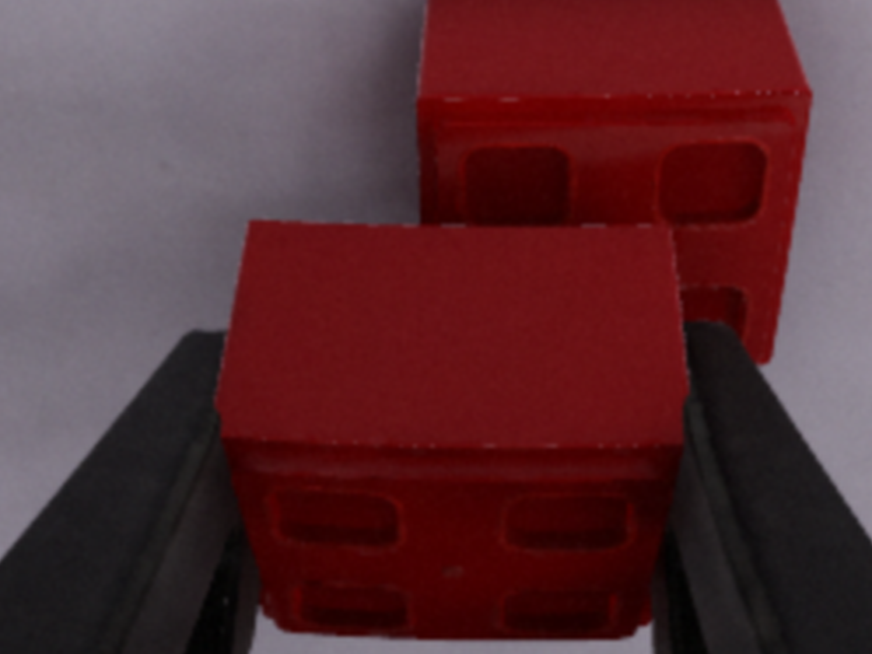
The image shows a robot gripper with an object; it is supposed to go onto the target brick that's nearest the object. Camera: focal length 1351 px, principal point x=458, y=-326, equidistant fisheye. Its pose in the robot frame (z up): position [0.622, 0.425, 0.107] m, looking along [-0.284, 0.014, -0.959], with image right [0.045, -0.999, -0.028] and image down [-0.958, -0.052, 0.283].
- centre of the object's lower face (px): x=460, y=343
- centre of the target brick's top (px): x=610, y=260
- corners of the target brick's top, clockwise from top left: x=430, y=123, x=801, y=116, x=762, y=371, x=438, y=378
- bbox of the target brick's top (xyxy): [430, 116, 801, 378]
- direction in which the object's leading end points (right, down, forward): [0.03, -0.45, 0.89]
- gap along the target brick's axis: 5.3 mm
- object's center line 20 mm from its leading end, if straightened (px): x=452, y=535
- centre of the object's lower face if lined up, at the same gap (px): x=614, y=303
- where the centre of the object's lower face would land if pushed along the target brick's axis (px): x=462, y=300
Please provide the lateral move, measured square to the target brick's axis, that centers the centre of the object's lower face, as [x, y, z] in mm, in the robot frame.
[5.1, -11.8, 0.0]
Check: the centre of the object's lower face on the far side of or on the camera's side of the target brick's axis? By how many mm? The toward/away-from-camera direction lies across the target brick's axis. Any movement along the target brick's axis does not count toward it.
far side, 4.0 mm
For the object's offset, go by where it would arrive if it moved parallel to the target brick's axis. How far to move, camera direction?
4.0 mm toward the camera.
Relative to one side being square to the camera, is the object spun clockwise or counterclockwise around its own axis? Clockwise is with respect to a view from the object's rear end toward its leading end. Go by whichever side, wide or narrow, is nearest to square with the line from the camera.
counterclockwise
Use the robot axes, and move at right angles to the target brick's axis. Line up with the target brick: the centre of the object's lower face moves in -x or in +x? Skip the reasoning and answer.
+x
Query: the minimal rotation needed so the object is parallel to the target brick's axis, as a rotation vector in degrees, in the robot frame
[-1, 10, 0]
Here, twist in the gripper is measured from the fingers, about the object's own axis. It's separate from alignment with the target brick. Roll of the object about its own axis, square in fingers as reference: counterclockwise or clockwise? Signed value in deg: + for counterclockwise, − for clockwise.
0
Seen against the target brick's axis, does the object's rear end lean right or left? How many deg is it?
0°
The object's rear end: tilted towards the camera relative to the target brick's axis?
no
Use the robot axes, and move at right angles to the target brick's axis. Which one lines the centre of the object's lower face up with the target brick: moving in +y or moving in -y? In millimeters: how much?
-y, 11.8 mm
